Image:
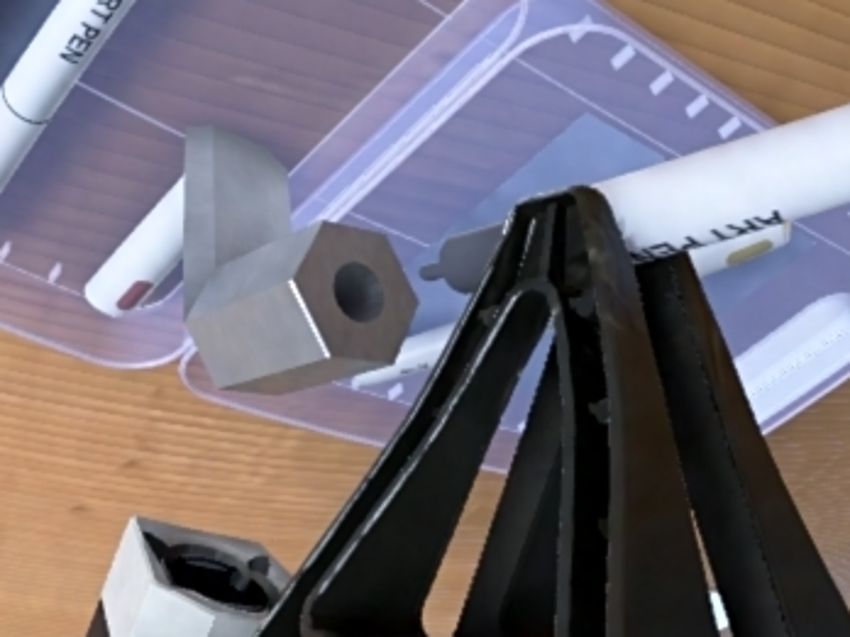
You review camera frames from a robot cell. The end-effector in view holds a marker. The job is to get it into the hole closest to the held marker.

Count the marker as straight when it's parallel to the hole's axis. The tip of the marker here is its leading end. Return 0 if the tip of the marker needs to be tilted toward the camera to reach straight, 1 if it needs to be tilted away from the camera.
0
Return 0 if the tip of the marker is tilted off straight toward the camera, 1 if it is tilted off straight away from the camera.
1
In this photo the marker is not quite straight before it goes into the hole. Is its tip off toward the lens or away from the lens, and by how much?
Away from the lens, 3.9°
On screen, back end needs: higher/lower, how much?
Higher, 5.2°
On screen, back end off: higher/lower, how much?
Lower, 5.2°
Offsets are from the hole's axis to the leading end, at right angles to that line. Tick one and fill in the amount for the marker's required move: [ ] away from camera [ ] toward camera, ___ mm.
Toward camera, 2 mm
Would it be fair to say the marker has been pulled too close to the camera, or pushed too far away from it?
pushed
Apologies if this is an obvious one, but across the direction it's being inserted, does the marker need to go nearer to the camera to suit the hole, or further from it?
nearer
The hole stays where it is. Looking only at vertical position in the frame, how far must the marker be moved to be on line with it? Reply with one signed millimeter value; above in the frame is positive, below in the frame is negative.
+1 mm
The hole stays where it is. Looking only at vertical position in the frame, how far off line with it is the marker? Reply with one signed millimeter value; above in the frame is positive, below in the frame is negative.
-1 mm
